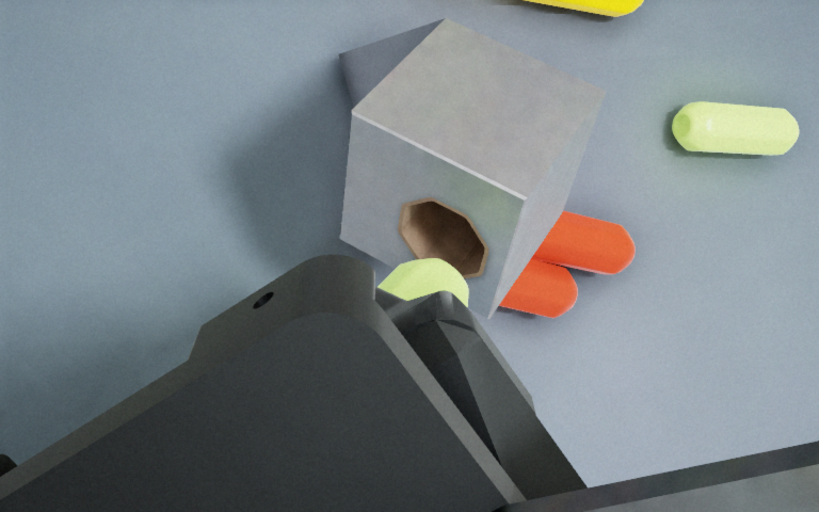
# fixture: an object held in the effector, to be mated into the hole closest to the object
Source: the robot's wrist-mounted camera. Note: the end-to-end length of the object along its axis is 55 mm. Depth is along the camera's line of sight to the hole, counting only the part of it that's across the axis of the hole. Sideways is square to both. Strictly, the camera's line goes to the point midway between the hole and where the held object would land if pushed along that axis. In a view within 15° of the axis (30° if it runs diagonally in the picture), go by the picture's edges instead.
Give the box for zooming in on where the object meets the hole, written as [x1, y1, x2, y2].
[330, 130, 600, 400]
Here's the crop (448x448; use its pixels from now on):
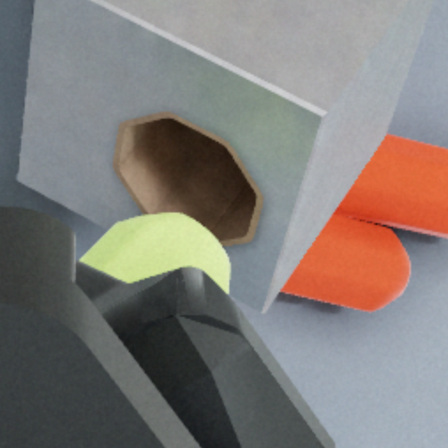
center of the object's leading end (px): (197, 243)
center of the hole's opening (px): (186, 182)
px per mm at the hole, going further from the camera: 4.5
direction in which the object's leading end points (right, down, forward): [0.65, -0.65, 0.40]
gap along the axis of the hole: 13 mm
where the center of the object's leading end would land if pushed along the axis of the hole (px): (244, 181)
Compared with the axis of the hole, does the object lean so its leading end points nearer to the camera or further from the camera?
nearer
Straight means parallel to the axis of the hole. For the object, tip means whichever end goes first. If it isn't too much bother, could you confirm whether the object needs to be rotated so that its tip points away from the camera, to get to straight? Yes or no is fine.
Yes
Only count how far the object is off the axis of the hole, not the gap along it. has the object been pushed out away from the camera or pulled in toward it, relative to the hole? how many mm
pulled in toward the camera, 8 mm
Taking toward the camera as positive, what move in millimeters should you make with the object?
-8 mm
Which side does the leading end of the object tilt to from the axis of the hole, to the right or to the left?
right
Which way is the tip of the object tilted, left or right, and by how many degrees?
Right, 6 degrees
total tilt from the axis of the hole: 14 deg
